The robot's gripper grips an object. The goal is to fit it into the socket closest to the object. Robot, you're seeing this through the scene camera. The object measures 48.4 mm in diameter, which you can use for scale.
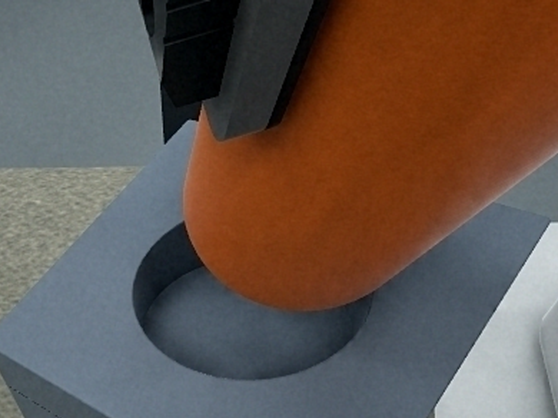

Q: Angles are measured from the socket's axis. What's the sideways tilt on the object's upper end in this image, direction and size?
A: Right, 11°

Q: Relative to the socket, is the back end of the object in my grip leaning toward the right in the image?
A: Yes

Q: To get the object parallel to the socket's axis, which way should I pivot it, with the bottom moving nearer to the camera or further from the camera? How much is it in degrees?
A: nearer, 21°

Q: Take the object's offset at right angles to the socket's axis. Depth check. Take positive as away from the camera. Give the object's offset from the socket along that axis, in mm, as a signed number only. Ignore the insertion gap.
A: +8.7

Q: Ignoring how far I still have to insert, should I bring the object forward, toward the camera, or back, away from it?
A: I should bring it forward.

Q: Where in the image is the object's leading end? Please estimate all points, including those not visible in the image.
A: (300, 200)

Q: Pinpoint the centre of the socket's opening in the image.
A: (246, 283)

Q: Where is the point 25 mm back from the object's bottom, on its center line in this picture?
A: (345, 129)

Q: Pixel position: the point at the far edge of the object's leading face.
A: (322, 94)

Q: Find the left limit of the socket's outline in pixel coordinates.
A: (134, 278)

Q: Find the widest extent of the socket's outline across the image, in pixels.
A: 241 px

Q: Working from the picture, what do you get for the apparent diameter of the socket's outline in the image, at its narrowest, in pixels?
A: 176 px

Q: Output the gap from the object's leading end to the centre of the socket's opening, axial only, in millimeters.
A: 16.8 mm

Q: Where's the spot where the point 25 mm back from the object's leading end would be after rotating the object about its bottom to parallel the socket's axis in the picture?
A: (319, 86)

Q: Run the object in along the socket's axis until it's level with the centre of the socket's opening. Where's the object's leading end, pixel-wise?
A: (290, 257)

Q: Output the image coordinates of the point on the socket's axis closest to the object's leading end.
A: (251, 229)
